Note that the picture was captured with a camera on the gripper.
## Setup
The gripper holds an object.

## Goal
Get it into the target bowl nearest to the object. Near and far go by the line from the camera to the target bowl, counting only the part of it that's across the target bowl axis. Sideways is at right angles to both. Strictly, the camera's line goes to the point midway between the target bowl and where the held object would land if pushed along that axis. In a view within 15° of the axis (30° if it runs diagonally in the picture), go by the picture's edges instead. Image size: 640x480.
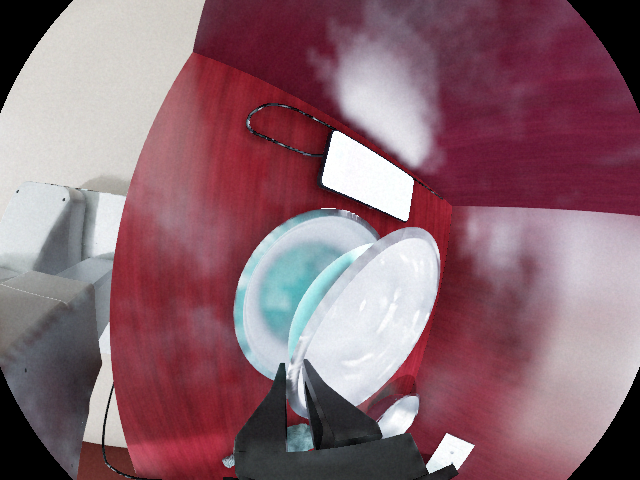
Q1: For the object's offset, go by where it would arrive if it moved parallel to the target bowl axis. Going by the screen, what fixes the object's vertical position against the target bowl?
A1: Bring it lower

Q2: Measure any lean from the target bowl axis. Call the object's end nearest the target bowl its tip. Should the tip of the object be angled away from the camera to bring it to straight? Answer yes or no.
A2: yes

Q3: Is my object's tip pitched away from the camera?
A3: No.

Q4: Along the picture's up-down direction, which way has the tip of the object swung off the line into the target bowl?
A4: Upward

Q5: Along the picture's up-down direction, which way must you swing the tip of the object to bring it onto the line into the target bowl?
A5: Downward
